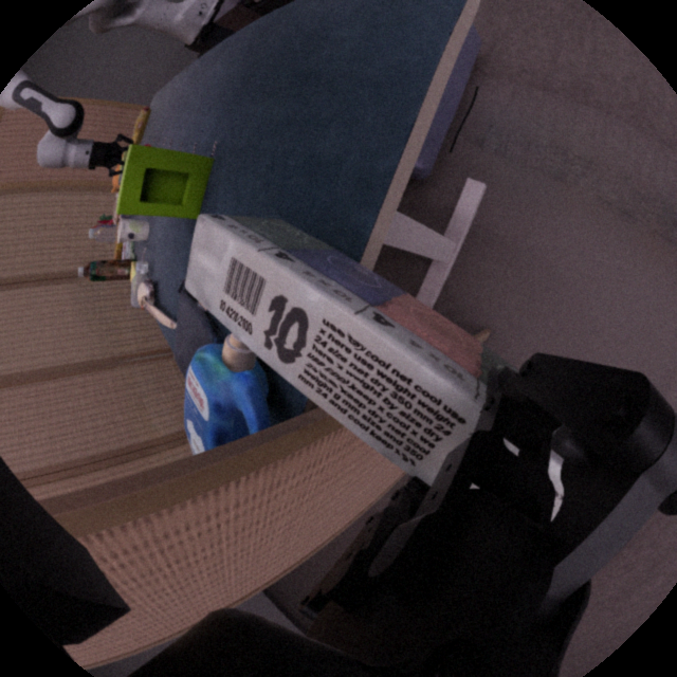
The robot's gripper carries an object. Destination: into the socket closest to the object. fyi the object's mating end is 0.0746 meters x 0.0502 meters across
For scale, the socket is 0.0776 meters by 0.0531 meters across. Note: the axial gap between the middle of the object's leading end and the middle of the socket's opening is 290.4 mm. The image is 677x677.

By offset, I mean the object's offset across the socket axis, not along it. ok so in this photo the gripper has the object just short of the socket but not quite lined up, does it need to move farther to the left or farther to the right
farther to the right

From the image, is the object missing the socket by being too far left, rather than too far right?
Yes

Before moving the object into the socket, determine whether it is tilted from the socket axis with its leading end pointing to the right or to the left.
Left

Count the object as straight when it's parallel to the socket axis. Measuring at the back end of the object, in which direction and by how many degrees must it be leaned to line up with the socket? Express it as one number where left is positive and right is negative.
+9°

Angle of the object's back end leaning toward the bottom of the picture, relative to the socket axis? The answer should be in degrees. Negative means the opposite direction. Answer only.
11

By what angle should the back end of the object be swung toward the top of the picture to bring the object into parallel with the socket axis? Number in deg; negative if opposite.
11

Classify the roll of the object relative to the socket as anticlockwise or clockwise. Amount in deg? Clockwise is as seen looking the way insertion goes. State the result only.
Anticlockwise, 1 deg
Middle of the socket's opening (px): (165, 187)
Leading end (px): (232, 248)
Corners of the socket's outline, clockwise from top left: (146, 167), (192, 173), (184, 206), (138, 202)
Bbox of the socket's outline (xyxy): [138, 167, 192, 206]
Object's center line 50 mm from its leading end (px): (283, 283)
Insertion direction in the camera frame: [-0.69, -0.53, 0.50]
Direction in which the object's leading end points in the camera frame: [-0.78, -0.56, 0.27]
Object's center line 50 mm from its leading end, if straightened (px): (271, 276)
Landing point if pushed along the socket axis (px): (153, 192)
